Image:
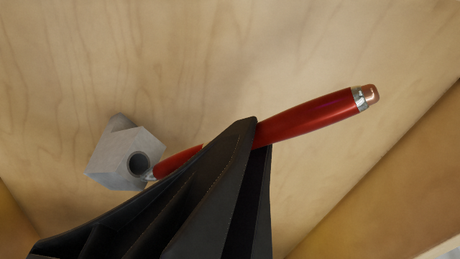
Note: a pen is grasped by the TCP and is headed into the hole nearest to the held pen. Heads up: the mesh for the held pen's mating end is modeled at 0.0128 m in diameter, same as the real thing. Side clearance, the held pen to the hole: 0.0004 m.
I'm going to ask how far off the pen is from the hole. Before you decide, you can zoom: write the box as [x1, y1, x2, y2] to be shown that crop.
[90, 130, 190, 230]
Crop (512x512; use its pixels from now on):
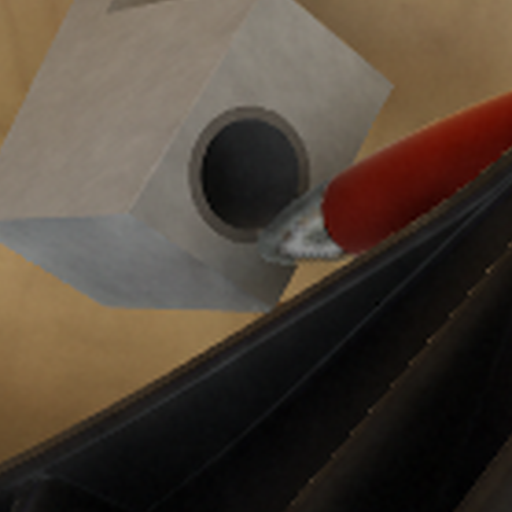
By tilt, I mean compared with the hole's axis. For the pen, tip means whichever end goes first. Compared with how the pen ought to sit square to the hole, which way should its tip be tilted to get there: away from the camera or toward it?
Away from the camera
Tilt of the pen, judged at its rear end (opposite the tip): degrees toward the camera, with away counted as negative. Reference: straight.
-7°
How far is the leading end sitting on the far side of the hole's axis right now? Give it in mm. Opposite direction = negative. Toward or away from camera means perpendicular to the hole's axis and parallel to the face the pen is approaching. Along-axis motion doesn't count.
0.7
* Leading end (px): (268,246)
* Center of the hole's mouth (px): (251,174)
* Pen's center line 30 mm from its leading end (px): (449,180)
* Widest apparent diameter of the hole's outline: 112 px
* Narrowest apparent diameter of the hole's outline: 98 px
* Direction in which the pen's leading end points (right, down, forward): [-0.81, 0.32, 0.49]
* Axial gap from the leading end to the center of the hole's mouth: 2.4 mm
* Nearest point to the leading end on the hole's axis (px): (262,173)
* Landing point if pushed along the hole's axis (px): (256,246)
